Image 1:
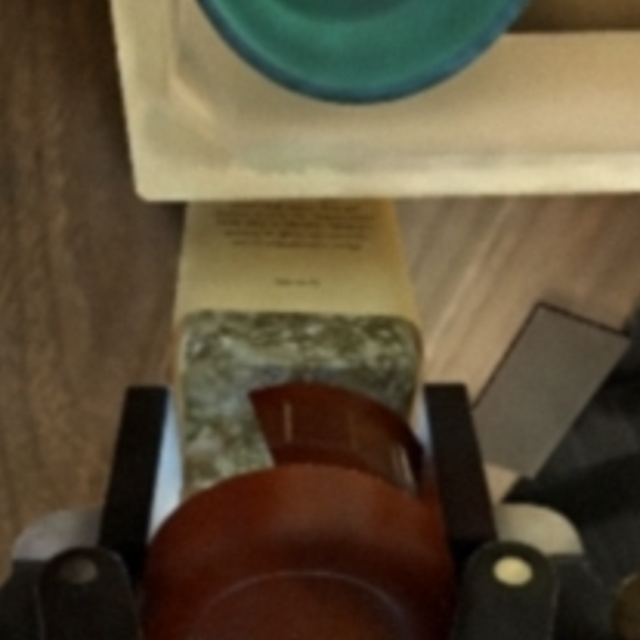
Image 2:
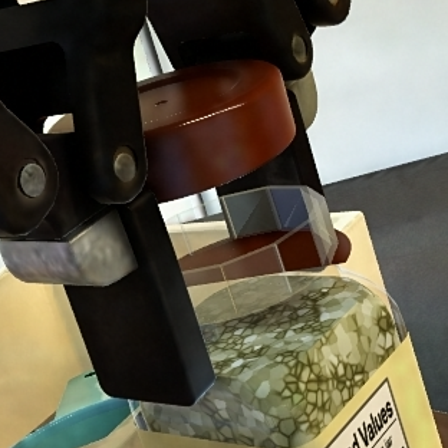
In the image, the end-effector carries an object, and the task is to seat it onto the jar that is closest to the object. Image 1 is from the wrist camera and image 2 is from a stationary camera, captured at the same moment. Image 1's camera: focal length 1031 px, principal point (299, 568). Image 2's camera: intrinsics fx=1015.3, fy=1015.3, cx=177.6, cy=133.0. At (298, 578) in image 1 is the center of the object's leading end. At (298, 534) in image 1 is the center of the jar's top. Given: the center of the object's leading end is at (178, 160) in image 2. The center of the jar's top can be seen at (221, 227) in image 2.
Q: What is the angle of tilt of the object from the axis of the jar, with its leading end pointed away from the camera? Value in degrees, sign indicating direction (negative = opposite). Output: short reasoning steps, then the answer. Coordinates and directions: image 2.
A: If it were straight, the object would be seen about 76° from end-on
It's seen about 74° from end-on
Its back end leans 76 - 74 = 2° closer to the camera, so its leading end points farther from the camera
So: 2
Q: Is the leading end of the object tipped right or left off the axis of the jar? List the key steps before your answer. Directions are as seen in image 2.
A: Leading end at (178, 160)
10 mm back along its center line: (163, 109)
If it were straight, that would be at (161, 109)
The difference has a component of 1.8 px right
At about 5.52 px/mm, that's 1.8 / 5.52 = 0.3 mm
Its back end leans asin(0.3 / 10) = 2° that way, so its leading end points left
So: Left
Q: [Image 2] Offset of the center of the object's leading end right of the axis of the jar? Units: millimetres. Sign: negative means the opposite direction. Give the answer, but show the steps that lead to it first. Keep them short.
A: Leading end at (178, 160), jar at (221, 227)
Gap along the axis ≈ 14.0 mm
Pushed straight on, it lands at (202, 229)
Its miss has a component of 19.1 px left
Scale that way ≈ 5.41 px/mm
Offset = 19.1 / 5.41 = 3.5 mm
So: -3.5
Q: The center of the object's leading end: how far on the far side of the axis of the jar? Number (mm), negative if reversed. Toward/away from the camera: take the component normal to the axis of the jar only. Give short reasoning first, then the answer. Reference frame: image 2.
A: Image 2: leading end at (178, 160), jar at (221, 227)
Image 1: leading end at (298, 578), jar at (298, 534)
Let g be the gap along the axis, d the offset away from image 2's camera, and s the offset to the right in image 2
s ≈ -3.5 mm
In image 2 it looks 14.2 mm out along the axis: 0.95 g + 0.31 d = 14.2
In image 1 it looks -0.2 mm across the axis (right is positive): 0.76 d + 0.64 s = -0.2
Solving: g = 14.1 mm, d = 2.7 mm
So: 2.7
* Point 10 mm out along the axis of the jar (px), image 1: (300, 580)
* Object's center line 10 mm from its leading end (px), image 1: (299, 632)
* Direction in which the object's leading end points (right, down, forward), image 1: [-0.01, -0.74, 0.67]
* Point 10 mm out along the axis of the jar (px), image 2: (204, 177)
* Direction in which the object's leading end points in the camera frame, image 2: [0.28, 0.92, 0.26]
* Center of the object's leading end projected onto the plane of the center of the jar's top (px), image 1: (296, 513)
